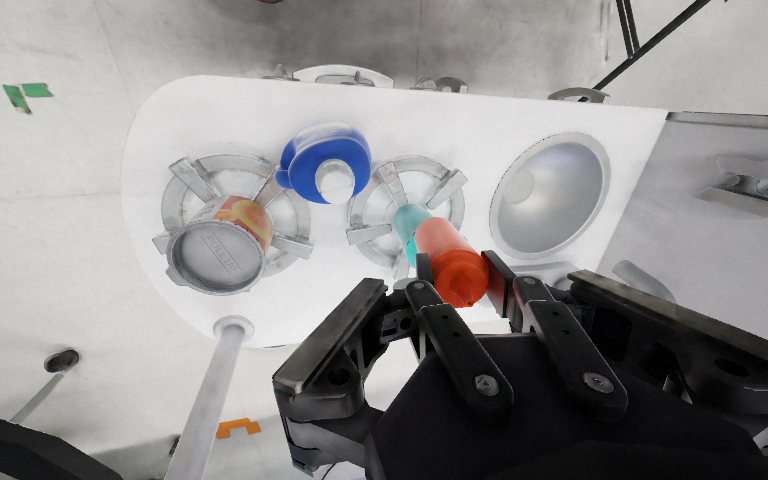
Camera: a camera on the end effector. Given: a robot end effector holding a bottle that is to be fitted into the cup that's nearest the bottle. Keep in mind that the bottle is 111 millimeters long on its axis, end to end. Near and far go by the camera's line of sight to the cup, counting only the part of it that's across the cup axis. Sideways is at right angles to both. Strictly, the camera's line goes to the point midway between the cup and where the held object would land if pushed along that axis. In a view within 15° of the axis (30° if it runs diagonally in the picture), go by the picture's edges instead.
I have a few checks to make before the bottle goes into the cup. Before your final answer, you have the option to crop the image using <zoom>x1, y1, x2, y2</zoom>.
<zoom>350, 120, 570, 340</zoom>
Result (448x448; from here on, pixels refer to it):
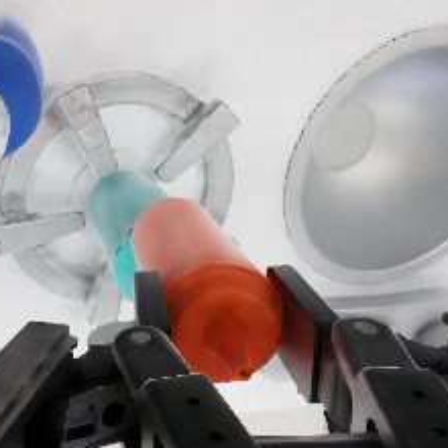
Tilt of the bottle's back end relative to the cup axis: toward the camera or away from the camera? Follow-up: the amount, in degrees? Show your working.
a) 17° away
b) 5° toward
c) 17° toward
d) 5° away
If it were straight, the bottle would be seen about 35° from end-on
It's seen about 18° from end-on
Its back end leans 35 - 18 = 17° toward the camera, so its leading end points away from the camera
Final answer: c
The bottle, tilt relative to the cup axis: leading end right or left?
right
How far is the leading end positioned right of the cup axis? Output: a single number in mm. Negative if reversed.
8.4
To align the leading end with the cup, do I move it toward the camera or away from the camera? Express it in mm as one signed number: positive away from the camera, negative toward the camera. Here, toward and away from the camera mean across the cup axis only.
12.5
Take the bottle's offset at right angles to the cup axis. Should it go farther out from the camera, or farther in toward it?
Farther out from the camera, 12.5 mm.
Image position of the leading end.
[173, 238]
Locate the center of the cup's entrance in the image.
[166, 261]
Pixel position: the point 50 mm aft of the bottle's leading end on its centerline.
[196, 280]
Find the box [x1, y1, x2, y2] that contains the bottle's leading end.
[131, 197, 216, 278]
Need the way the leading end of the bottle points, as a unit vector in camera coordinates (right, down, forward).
[0.02, -0.28, 0.96]
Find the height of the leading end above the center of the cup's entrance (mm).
7.6 mm
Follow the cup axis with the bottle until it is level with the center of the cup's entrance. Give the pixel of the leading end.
[166, 230]
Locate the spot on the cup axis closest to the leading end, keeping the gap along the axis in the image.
[172, 270]
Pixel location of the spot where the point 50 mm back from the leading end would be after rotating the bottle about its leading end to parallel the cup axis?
[228, 304]
